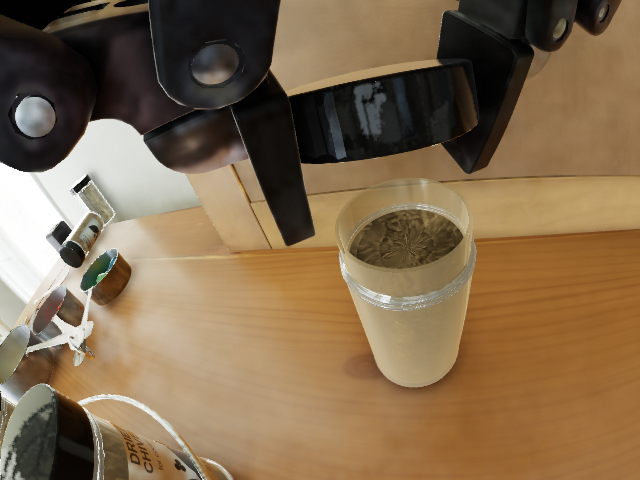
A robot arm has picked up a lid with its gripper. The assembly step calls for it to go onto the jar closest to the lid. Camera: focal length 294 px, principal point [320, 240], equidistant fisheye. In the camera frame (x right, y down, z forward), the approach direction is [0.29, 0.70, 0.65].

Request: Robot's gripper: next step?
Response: Tilt the lid's upper end 10° closer to the camera, pivoting on its leading end. Move the lid 2.1 mm right and 2.1 mm farther from the camera. Then guide it straight on.

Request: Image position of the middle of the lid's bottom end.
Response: [377, 125]

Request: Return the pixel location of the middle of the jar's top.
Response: [402, 217]

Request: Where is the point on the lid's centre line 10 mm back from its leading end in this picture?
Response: [367, 82]

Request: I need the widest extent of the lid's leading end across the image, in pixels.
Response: 202 px

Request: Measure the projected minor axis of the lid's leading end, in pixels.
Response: 49 px

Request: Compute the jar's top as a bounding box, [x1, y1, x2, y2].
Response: [335, 177, 473, 272]

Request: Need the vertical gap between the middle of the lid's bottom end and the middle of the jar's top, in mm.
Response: 29.3 mm

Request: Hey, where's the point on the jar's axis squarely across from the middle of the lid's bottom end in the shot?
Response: [385, 120]

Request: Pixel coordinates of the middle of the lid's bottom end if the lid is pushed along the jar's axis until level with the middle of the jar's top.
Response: [396, 222]

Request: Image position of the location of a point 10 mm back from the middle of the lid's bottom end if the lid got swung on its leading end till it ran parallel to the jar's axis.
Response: [367, 84]
